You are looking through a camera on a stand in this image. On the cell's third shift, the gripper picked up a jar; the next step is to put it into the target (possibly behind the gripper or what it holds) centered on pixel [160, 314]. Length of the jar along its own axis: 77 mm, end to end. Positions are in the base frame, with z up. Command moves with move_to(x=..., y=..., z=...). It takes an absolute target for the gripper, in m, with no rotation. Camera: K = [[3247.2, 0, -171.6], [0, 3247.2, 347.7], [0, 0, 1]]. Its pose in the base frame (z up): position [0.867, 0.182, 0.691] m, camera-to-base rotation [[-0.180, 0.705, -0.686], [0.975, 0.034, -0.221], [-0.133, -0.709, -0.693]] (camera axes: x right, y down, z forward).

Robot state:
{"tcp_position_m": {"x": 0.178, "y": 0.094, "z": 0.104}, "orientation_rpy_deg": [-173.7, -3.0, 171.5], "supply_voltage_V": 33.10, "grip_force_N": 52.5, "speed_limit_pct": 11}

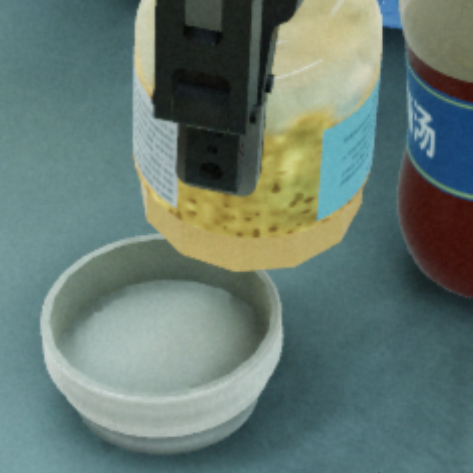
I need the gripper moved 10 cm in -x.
move_to(x=0.078, y=0.094, z=0.104)
